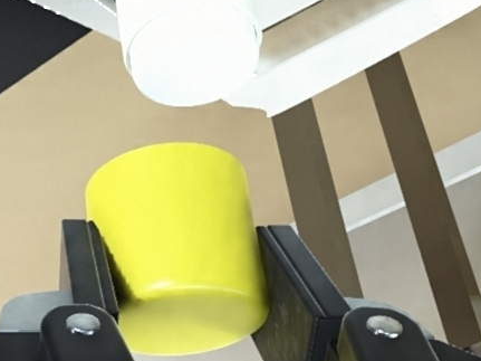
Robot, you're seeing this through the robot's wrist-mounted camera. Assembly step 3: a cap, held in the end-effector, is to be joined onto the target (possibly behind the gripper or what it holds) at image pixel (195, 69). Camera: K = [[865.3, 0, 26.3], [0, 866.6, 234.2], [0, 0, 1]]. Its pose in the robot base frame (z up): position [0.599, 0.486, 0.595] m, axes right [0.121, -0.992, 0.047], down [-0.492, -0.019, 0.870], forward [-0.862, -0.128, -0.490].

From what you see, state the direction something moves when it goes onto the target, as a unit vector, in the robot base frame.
[0.00, 0.00, -1.00]

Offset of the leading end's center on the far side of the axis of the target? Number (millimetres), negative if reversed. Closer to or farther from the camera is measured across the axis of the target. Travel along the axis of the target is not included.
+10

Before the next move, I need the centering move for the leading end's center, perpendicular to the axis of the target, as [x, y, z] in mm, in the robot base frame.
[12.5, -5.5, 0.0]

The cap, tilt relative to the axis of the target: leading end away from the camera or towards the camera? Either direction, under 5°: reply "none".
none

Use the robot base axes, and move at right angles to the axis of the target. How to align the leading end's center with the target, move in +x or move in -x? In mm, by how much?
+x, 13 mm
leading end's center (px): (164, 188)
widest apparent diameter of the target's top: 129 px
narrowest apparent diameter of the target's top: 79 px
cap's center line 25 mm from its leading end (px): (180, 303)
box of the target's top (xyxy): [133, 26, 259, 108]
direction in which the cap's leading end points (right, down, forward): [-0.04, -0.87, 0.50]
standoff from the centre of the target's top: 20 mm
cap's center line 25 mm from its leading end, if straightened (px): (181, 304)
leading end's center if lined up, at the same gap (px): (211, 152)
